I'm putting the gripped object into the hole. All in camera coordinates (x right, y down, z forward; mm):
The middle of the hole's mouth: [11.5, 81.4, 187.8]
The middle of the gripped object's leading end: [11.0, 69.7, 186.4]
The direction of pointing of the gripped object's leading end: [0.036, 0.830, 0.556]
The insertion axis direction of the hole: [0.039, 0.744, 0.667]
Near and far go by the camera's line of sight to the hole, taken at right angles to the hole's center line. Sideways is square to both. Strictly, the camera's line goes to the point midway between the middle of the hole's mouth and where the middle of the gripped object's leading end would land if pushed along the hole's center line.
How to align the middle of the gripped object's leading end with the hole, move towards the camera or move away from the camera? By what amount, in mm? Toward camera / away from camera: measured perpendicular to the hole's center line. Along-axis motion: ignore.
towards, 7 mm

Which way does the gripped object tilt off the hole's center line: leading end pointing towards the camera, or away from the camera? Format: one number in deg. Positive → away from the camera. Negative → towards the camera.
-8

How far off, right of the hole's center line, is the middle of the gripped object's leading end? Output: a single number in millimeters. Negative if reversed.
0
